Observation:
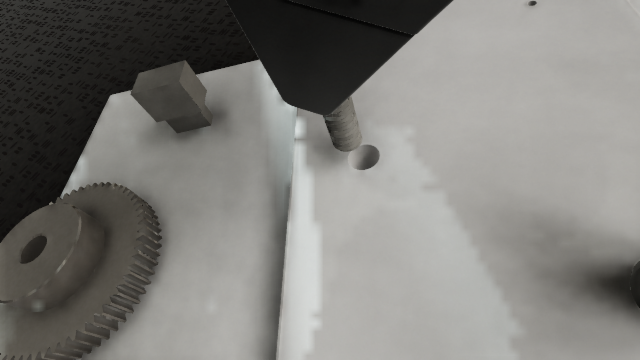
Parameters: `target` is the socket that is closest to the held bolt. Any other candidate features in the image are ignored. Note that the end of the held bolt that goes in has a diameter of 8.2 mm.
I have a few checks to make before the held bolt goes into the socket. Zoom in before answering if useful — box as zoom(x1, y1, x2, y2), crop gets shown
zoom(310, 80, 410, 180)
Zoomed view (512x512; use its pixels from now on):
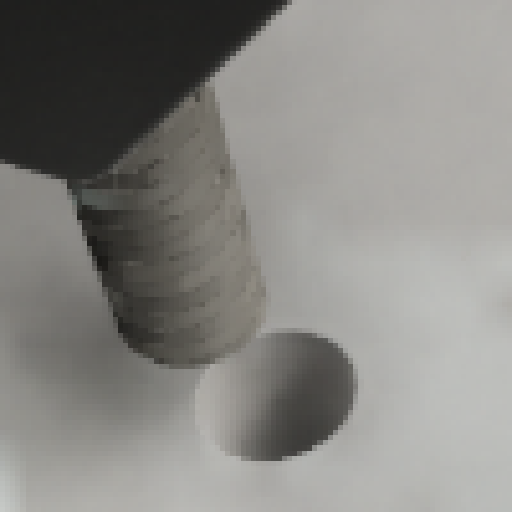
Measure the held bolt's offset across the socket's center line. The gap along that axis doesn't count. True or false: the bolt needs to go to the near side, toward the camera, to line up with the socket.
True
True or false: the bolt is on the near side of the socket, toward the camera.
False
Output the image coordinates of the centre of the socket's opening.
(274, 392)
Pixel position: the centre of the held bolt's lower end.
(192, 312)
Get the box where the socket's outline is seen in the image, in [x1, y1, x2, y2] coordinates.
[197, 329, 353, 458]
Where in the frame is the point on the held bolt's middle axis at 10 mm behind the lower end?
(152, 183)
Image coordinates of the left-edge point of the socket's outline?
(198, 418)
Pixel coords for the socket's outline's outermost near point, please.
(295, 453)
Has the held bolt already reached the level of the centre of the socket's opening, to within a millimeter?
No
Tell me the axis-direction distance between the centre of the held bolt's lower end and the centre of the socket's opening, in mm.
7.1
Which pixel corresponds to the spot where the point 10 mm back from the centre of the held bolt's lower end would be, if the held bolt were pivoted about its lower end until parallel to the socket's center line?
(147, 186)
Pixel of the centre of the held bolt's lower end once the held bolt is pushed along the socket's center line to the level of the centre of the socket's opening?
(220, 391)
